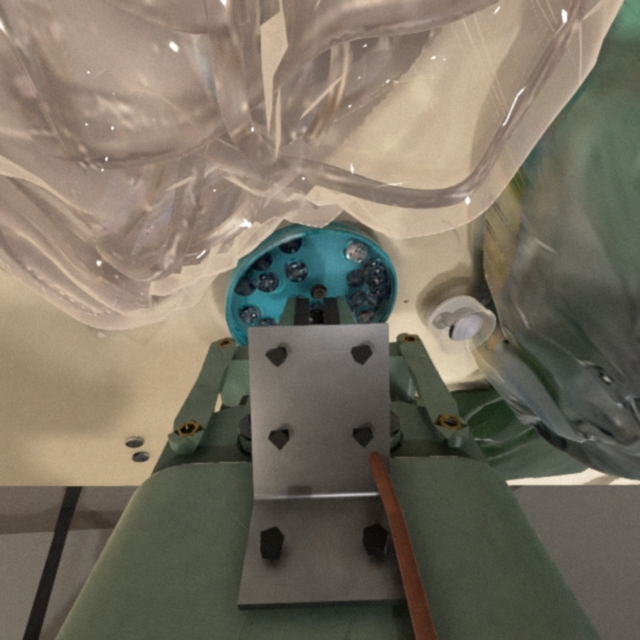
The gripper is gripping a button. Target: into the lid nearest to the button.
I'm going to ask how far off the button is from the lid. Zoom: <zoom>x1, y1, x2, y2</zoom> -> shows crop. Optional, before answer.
<zoom>200, 110, 480, 390</zoom>
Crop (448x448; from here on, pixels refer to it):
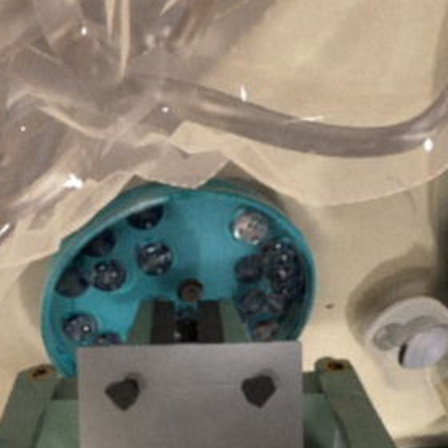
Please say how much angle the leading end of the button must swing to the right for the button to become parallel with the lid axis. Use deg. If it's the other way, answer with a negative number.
-9.0
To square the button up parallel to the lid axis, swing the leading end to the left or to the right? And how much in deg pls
9.0° left
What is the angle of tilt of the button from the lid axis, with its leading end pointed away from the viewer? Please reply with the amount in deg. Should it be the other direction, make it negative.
+12.7
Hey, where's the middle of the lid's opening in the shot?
[185, 321]
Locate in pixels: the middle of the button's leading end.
[186, 332]
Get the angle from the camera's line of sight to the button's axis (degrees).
32.5
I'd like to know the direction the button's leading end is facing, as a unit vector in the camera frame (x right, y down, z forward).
[-0.03, -0.54, 0.84]
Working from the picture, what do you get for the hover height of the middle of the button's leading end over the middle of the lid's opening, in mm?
5.5
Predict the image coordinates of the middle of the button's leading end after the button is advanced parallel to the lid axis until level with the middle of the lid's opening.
[183, 322]
